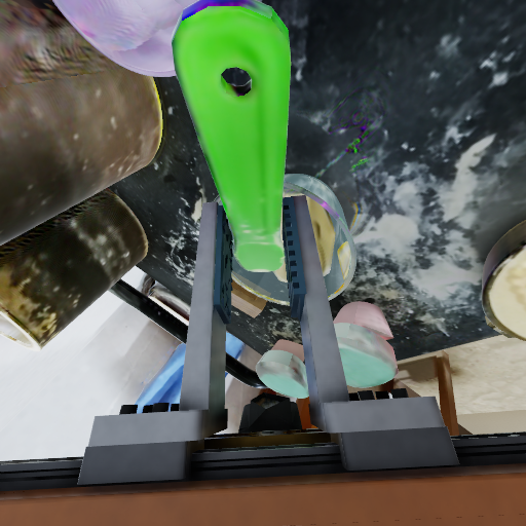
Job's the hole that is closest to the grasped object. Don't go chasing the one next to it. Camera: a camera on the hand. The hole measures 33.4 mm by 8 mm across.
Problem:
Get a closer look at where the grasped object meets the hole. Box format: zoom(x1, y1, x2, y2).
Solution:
zoom(180, 150, 360, 330)
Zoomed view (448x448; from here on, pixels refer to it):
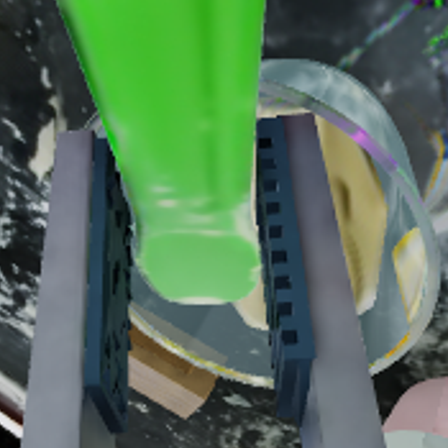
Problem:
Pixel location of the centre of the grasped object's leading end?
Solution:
(204, 299)
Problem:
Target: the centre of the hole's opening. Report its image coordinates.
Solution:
(154, 341)
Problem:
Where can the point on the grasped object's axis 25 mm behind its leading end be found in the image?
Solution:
(200, 274)
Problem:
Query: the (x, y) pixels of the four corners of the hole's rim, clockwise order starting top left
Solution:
(119, 307), (201, 355), (189, 375), (106, 326)
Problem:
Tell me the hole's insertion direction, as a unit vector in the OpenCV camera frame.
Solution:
[-0.14, 0.30, 0.94]
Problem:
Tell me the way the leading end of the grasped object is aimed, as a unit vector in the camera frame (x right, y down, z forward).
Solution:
[0.03, 0.27, 0.96]
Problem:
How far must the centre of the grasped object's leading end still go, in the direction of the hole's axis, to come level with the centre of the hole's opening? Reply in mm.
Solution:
Can't tell exactly from nearly end-on: roughly 32 to 56 mm. A side view would help.
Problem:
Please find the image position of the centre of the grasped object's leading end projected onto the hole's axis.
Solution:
(165, 302)
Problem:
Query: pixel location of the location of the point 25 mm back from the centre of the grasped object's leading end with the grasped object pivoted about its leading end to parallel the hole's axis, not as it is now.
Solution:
(218, 270)
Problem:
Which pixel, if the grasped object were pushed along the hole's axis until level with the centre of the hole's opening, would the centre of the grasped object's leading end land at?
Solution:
(184, 338)
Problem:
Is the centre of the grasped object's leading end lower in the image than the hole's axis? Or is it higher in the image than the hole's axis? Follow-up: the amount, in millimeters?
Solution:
1 mm higher
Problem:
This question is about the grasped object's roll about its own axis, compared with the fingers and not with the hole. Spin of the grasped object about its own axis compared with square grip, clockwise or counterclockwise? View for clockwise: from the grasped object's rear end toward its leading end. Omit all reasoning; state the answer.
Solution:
clockwise
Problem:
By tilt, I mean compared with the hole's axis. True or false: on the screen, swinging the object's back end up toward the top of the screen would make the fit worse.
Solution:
False
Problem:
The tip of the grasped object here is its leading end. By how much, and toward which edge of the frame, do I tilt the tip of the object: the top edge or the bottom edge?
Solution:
2° toward the bottom edge
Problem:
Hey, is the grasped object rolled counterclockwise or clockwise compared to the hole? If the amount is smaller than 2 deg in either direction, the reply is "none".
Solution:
counterclockwise
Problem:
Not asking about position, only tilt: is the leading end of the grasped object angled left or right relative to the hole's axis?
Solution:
right
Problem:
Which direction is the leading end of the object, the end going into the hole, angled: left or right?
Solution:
right
